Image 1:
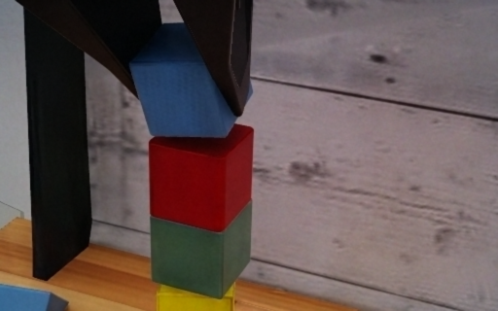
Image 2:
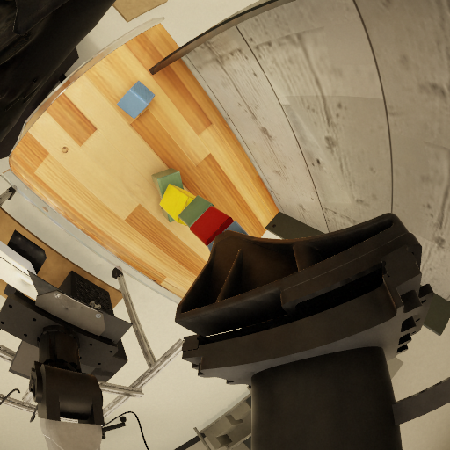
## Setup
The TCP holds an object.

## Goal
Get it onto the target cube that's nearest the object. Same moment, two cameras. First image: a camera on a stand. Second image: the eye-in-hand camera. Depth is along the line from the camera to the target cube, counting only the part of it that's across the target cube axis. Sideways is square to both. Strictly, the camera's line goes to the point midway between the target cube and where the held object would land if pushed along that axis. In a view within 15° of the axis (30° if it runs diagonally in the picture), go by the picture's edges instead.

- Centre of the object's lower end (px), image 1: (203, 115)
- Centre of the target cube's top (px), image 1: (202, 134)
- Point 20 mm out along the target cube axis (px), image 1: (202, 81)
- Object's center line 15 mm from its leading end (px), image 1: (193, 77)
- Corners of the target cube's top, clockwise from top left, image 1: (145, 142), (183, 112), (257, 126), (223, 159)
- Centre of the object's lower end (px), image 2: (232, 243)
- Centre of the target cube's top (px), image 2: (226, 240)
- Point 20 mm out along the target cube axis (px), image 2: (241, 251)
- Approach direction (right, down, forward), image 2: [-0.53, -0.37, 0.76]
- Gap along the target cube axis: 7 mm
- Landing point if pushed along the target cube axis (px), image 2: (226, 240)
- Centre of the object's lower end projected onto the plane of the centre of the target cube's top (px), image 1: (202, 134)
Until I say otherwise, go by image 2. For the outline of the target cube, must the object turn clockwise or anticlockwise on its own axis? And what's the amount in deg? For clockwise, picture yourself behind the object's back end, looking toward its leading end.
2.9 deg clockwise
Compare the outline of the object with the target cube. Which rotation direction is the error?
Counterclockwise
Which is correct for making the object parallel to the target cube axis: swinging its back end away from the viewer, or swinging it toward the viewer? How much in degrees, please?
10.8 deg away
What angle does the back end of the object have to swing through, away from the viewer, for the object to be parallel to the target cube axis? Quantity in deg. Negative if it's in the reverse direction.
10.8
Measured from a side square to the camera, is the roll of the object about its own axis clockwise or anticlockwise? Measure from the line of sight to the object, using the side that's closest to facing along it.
Anticlockwise
